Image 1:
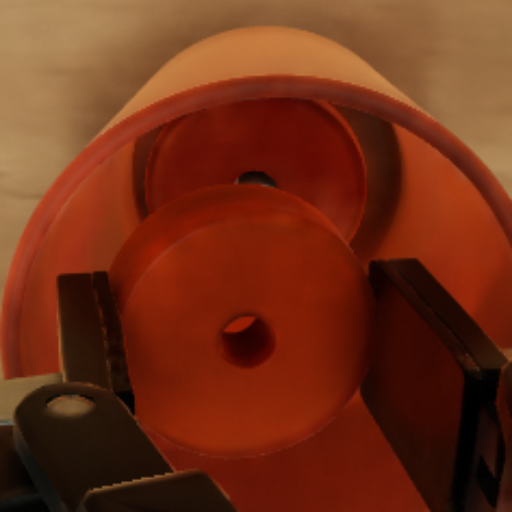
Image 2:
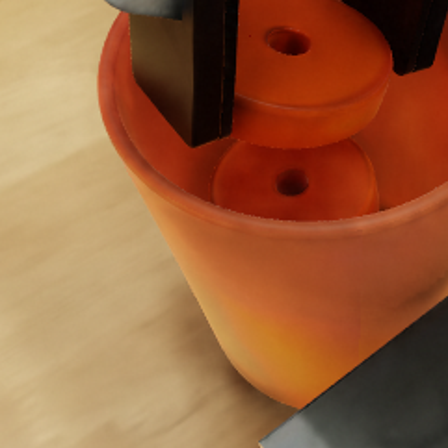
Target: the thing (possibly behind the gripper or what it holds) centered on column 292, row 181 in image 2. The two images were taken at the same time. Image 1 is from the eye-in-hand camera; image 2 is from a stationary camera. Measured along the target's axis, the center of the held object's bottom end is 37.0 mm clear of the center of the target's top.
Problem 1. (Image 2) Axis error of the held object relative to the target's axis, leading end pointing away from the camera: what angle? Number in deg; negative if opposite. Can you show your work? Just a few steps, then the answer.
Leading end at [279, 82]
10 mm back along its center line: [285, 38]
If it were straight, that would be at [276, 43]
The difference has a component of 5.1 px further from the camera
At about 3.96 px/mm, that's 5.1 / 3.96 = 1.3 mm
Its rear end leans asin(1.3 / 10) = 7° that way, so its leading end points nearer to the camera
=> -7

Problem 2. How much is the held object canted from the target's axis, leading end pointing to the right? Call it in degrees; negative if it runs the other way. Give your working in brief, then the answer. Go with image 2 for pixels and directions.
Leading end at [279, 82]
10 mm back along its center line: [285, 38]
If it were straight, that would be at [276, 43]
The difference has a component of 9.8 px to the right
At about 5.77 px/mm, that's 9.8 / 5.77 = 1.7 mm
Its rear end leans asin(1.7 / 10) = 10° that way, so its leading end points to the left
=> -10

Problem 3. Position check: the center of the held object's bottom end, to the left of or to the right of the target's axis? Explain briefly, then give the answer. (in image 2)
Leading end at [279, 82], target at [292, 181]
Gap along the axis ≈ 37.0 mm
Pushed straight on, it lands at [290, 200]
Its miss has a component of 2.9 px to the left
Scale that way ≈ 4.57 px/mm
Offset = 2.9 / 4.57 = 0.6 mm
=> Left

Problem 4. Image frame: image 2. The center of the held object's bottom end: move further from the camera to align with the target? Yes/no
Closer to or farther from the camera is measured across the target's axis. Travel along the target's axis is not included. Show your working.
Image 2: leading end at [279, 82], target at [292, 181]
Image 1: leading end at [232, 308], target at [255, 192]
Let g be the gap along the axis, d the offset away from image 2's camera, and s the offset to the right in image 2
s ≈ -0.6 mm
In image 2 it looks 18.1 mm out along the axis: 0.6 g + 0.8 d = 18.1
In image 1 it looks 16.4 mm out along the axis: 0.34 g - 0.81 d + 0.48 s = 16.4
Solving: g = 37.0 mm, d = -5.1 mm
=> Yes
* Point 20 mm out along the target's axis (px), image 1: [255, 236]
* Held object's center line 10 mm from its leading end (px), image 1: [246, 338]
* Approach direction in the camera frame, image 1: [0.21, -0.41, 0.89]
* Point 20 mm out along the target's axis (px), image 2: [286, 122]
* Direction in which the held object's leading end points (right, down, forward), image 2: [-0.17, 0.73, 0.66]
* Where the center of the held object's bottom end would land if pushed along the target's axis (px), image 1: [236, 215]

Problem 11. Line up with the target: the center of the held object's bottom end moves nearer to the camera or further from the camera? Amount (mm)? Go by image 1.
Nearer, 4.3 mm

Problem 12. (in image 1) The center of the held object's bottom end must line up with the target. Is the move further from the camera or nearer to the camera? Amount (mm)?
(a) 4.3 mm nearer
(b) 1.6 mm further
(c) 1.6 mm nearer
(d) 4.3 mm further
a
